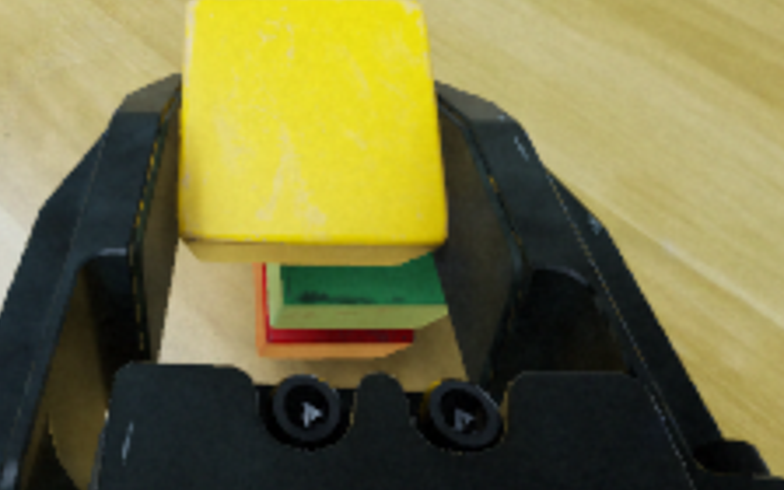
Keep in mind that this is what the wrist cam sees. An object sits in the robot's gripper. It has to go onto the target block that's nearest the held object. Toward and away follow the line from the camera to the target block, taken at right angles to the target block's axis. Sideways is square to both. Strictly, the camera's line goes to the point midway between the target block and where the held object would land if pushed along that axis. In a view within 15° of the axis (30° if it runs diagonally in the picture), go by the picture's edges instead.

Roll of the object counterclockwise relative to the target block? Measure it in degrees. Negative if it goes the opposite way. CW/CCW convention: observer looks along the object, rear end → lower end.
-1
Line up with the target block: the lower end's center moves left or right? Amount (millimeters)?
Right, 18.3 mm
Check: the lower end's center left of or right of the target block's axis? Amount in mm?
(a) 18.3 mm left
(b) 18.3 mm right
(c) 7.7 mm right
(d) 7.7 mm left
a
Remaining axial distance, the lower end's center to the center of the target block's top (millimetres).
16.2 mm
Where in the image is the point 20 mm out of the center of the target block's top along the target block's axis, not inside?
x=386, y=182
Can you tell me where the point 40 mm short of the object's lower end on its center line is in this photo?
x=308, y=110
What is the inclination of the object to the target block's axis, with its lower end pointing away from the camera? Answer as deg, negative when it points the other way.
8
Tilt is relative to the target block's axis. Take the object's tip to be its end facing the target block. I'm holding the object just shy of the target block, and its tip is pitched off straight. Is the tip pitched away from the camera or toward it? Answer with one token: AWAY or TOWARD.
AWAY
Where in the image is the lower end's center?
x=293, y=165
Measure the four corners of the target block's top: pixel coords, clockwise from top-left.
x=274, y=129, x=439, y=129, x=471, y=305, x=282, y=305
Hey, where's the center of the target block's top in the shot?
x=366, y=211
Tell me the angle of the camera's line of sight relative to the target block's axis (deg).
20°
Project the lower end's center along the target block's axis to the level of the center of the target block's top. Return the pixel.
x=285, y=189
